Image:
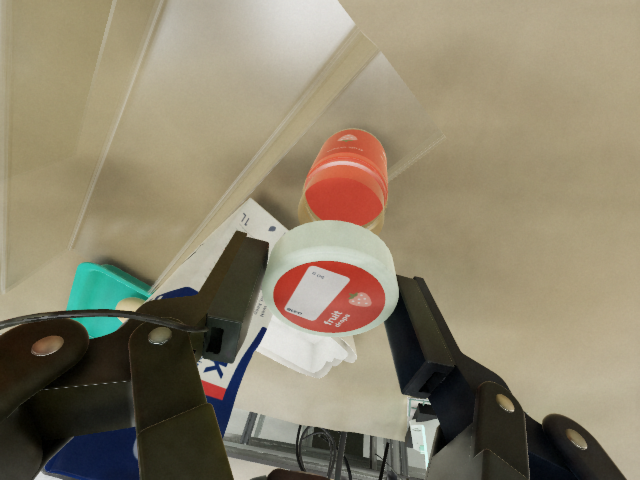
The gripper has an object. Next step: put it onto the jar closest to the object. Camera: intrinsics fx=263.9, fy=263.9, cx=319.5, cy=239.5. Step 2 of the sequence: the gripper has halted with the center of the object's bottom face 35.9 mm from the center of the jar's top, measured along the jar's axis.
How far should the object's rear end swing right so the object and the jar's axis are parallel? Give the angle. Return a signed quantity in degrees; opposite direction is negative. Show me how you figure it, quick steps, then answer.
Leading end at (330, 269)
10 mm back along its center line: (329, 286)
If it were straight, that would be at (327, 286)
The difference has a component of 2.5 px right
At about 2.38 px/mm, that's 2.5 / 2.38 = 1.1 mm
Its rear end leans asin(1.1 / 10) = 6° that way, so its leading end points left
Answer: -6

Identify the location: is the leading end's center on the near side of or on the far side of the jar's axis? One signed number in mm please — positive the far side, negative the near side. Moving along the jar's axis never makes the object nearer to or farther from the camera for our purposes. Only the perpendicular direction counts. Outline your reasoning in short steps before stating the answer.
Leading end at (330, 269), jar at (339, 218)
Gap along the axis ≈ 35.9 mm
Pushed straight on, it lands at (339, 224)
Its miss has a component of 6.6 px to the far side
Scale that way ≈ 1.5 px/mm
Offset = 6.6 / 1.5 = 4.4 mm
Answer: 4.4
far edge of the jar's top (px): (333, 250)
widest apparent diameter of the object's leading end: 124 px
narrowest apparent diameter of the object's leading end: 88 px
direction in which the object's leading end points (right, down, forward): [0.06, -0.63, 0.78]
